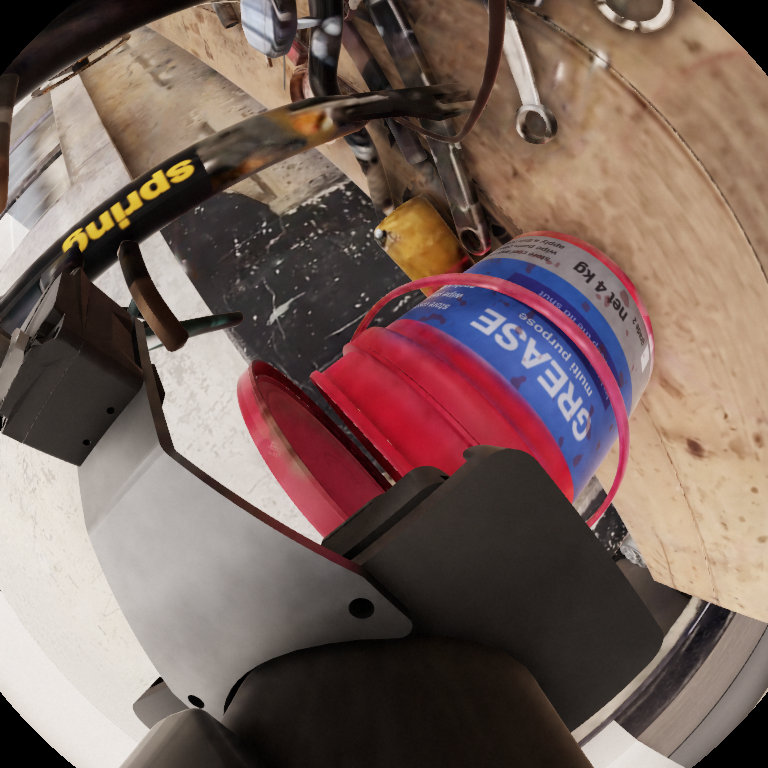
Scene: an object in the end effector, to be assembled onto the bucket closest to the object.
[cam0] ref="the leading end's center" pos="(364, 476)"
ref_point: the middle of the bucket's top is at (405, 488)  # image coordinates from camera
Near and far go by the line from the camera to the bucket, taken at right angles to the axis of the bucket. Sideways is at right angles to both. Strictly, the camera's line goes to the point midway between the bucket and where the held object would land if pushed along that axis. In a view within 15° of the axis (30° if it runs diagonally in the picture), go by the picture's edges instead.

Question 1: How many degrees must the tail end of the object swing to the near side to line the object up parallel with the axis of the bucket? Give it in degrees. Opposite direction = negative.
6
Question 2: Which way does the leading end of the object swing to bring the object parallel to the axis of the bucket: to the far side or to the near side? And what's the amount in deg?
Far side, 6°
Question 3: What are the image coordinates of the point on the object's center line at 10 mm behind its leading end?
(353, 485)
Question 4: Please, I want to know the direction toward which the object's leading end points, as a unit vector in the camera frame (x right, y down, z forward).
[0.75, -0.66, 0.08]
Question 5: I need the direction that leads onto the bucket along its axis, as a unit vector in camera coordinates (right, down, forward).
[0.75, -0.64, 0.18]
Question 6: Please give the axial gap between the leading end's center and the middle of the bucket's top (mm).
15.2 mm
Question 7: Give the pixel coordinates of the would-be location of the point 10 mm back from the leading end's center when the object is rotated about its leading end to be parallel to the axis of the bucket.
(353, 485)
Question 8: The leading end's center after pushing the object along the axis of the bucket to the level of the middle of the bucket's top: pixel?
(380, 461)
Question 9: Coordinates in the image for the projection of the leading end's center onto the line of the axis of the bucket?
(388, 503)
